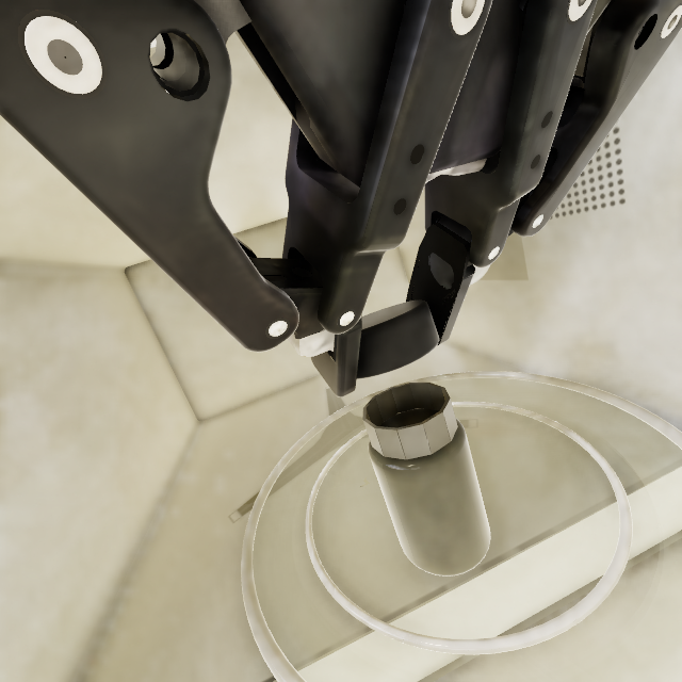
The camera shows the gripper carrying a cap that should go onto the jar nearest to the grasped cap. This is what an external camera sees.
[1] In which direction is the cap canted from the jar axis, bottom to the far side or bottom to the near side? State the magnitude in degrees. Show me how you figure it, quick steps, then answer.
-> Bottom at (387, 357)
10 mm back along its center line: (379, 334)
If it were straight, that would be at (380, 334)
The difference has a component of 0.7 px to the far side
At about 0.69 px/mm, that's 0.7 / 0.69 = 1.0 mm
Its back end leans asin(1.0 / 10) = 6° that way, so its bottom points to the near side
So: near side, 6°
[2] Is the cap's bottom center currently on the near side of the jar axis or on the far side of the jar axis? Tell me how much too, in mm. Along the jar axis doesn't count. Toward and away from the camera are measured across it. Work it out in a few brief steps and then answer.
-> Bottom at (387, 357), jar at (404, 403)
Gap along the axis ≈ 21.3 mm
Pushed straight on, it lands at (401, 402)
Its miss has a component of 1.3 px to the far side
Scale that way ≈ 1.17 px/mm
Offset = 1.3 / 1.17 = 1.1 mm
So: far side, 1.1 mm
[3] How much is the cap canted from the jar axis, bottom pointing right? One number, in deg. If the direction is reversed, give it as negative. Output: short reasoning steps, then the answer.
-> Bottom at (387, 357)
10 mm back along its center line: (379, 334)
If it were straight, that would be at (380, 334)
The difference has a component of 1.4 px left
At about 2.53 px/mm, that's 1.4 / 2.53 = 0.6 mm
Its back end leans asin(0.6 / 10) = 3° that way, so its bottom points right
So: +3
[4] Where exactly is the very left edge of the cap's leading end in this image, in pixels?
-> (338, 374)
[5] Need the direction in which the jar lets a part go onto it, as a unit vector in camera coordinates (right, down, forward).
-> [0.31, 0.92, 0.26]
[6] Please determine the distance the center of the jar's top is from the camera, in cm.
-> 13.8 cm
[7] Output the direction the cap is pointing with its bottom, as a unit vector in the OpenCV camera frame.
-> [0.36, 0.92, 0.15]
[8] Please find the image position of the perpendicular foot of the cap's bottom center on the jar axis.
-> (390, 357)
